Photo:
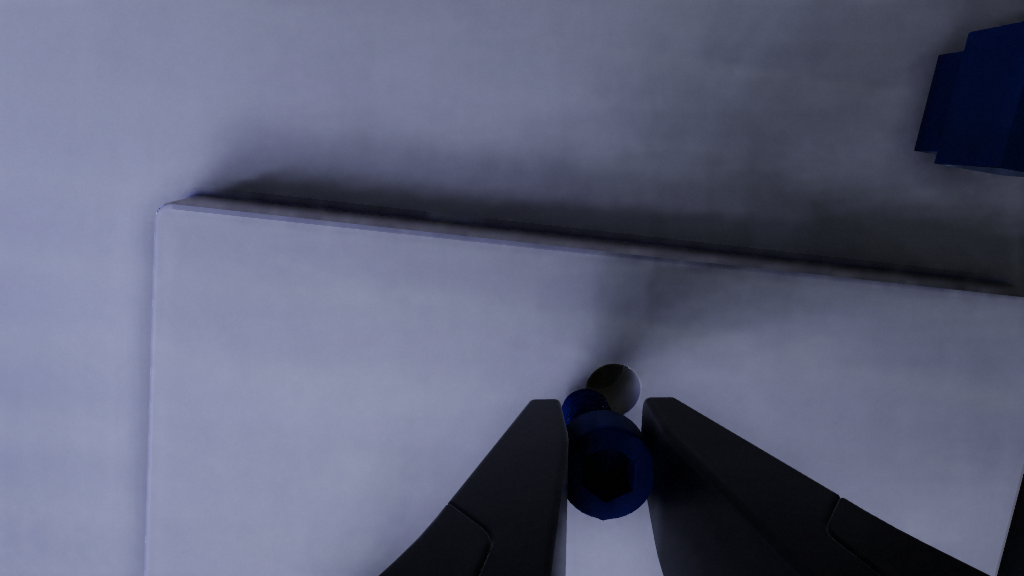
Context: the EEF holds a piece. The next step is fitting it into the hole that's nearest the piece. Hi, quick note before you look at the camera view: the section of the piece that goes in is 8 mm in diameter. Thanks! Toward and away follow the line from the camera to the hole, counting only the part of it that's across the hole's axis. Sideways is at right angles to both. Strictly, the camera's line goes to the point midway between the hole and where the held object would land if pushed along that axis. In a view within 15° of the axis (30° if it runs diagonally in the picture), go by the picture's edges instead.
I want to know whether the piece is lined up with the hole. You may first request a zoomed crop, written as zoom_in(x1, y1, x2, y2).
zoom_in(470, 310, 670, 510)
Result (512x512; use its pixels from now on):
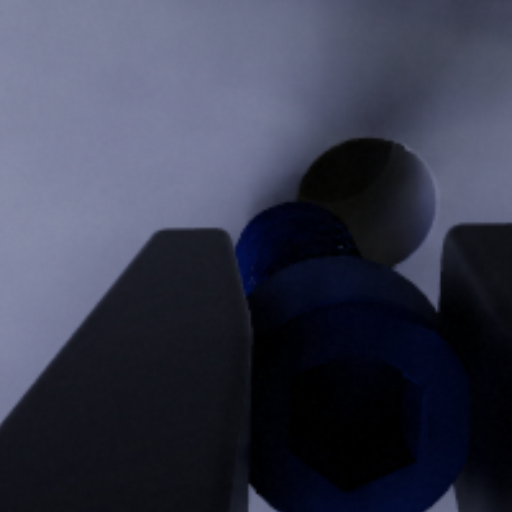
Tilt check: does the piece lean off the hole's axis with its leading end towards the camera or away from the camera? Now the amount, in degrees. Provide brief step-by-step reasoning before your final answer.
Leading end at (293, 259)
20 mm back along its center line: (333, 363)
If it were straight, that would be at (349, 389)
The difference has a component of 29.5 px towards the camera
At about 16.96 px/mm, that's 29.5 / 16.96 = 1.7 mm
Its rear end leans asin(1.7 / 20) = 5° that way, so its leading end points away from the camera
Final answer: 5 deg away
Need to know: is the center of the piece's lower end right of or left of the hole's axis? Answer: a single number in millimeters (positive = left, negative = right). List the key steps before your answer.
Leading end at (293, 259), hole at (366, 206)
Gap along the axis ≈ 0.6 mm
Pushed straight in, it lands at (292, 256)
Its miss has a component of 89.0 px left
Scale that way ≈ 15.41 px/mm
Offset = 89.0 / 15.41 = 5.8 mm
Final answer: 5.8
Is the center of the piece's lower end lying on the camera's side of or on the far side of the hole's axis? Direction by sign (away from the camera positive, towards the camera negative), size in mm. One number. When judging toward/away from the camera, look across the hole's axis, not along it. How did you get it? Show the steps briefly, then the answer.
Leading end at (293, 259), hole at (366, 206)
Gap along the axis ≈ 0.6 mm
Pushed straight in, it lands at (292, 256)
Its miss has a component of 12.7 px away from the camera
Scale that way ≈ 14.51 px/mm
Offset = 12.7 / 14.51 = 0.9 mm
Final answer: 0.9
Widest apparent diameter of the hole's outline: 139 px
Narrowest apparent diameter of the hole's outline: 130 px
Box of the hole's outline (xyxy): [298, 139, 434, 272]
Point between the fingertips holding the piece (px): (308, 317)
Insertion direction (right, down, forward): [-0.06, -0.20, 0.98]
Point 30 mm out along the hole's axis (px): (479, 403)
